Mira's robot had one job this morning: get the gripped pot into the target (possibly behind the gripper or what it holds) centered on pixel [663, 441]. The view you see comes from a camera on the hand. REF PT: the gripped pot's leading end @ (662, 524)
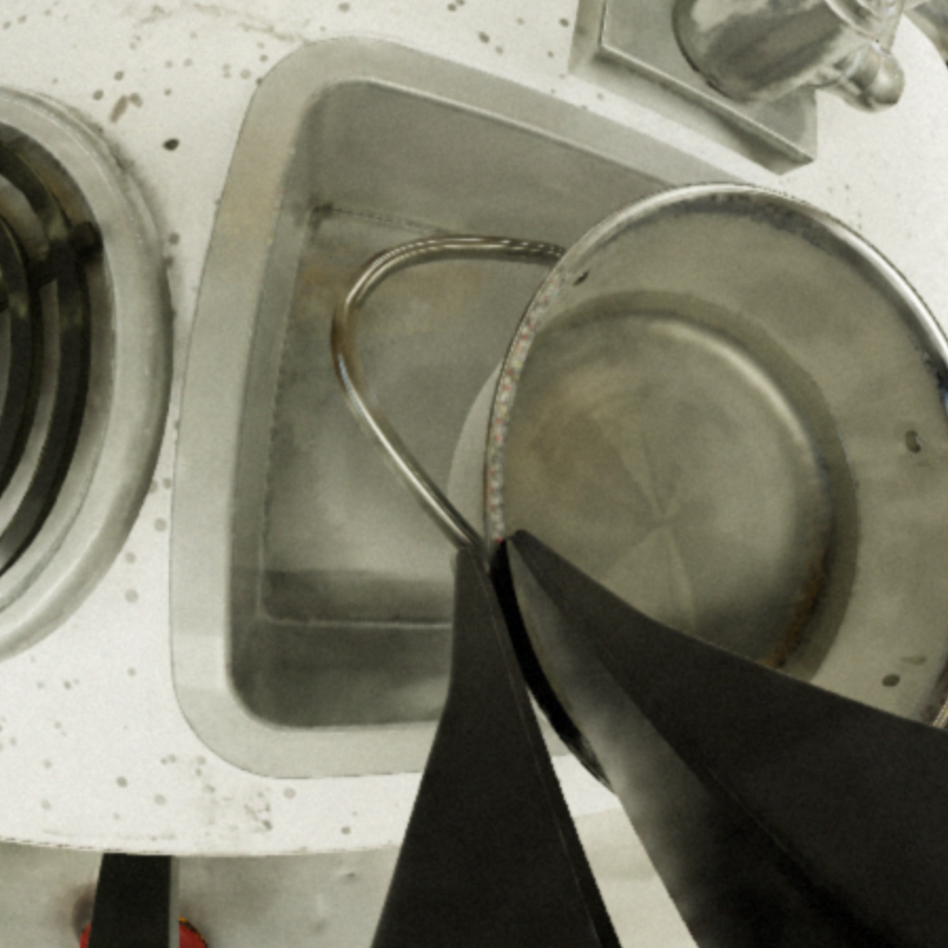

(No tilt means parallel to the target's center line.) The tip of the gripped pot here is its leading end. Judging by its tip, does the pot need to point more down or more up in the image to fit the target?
up
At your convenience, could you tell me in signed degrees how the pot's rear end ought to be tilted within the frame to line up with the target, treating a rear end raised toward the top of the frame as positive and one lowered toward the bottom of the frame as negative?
-11°
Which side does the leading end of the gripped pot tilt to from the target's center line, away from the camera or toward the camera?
Away
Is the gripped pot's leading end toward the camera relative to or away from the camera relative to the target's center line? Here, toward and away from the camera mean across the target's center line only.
Toward
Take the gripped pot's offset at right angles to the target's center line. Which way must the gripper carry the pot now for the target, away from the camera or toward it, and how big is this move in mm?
Away from the camera, 7.1 mm.
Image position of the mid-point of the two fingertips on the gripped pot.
(491, 555)
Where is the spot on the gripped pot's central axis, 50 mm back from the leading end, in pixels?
(788, 504)
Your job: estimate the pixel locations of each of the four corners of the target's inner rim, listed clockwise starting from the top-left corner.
(317, 70), (888, 288), (851, 665), (231, 727)
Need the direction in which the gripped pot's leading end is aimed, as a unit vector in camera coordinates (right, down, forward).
[-0.41, 0.15, 0.90]
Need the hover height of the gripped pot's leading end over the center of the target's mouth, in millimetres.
13.1 mm
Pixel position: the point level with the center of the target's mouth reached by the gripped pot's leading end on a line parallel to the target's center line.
(634, 518)
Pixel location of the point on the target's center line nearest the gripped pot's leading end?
(692, 442)
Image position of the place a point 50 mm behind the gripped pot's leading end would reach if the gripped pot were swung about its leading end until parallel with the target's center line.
(808, 553)
